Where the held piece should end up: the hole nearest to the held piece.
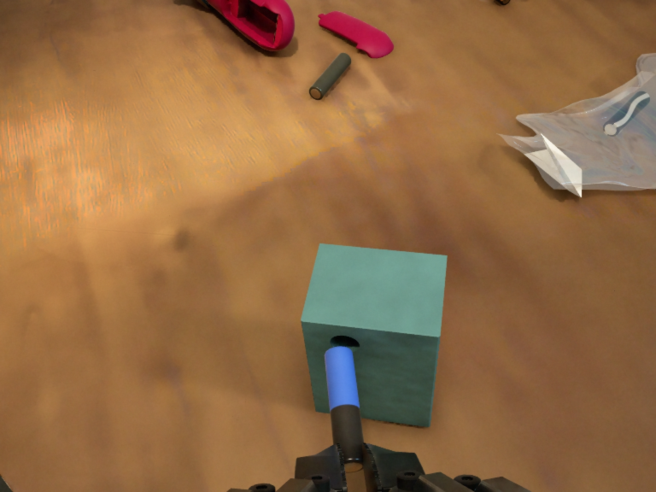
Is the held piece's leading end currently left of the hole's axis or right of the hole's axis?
Left
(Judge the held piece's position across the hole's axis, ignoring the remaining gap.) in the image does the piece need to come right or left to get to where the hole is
right
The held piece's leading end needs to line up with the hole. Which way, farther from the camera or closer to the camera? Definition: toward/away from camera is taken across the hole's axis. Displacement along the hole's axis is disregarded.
Farther
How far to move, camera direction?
2.5 mm away from the camera.
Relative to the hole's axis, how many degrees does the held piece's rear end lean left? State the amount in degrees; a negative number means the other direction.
-15
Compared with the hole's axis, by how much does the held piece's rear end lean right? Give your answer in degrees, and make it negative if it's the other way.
+15
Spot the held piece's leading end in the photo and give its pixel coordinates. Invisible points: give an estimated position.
(338, 350)
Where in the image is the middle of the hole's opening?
(344, 344)
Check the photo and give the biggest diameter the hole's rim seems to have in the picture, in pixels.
30 px
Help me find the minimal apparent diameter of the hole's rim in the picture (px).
16 px
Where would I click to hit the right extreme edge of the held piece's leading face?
(351, 350)
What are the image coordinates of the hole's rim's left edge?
(329, 341)
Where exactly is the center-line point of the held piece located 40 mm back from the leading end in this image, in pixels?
(349, 454)
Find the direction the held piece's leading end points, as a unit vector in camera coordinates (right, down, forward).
[-0.09, -0.76, 0.65]
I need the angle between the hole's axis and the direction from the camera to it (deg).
58°
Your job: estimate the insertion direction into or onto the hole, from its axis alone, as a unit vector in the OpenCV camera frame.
[0.18, -0.75, 0.64]
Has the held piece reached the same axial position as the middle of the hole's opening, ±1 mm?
No
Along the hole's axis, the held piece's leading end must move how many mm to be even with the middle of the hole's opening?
5.0 mm
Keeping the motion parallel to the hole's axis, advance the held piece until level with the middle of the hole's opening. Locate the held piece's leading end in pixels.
(340, 339)
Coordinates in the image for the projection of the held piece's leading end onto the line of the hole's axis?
(342, 355)
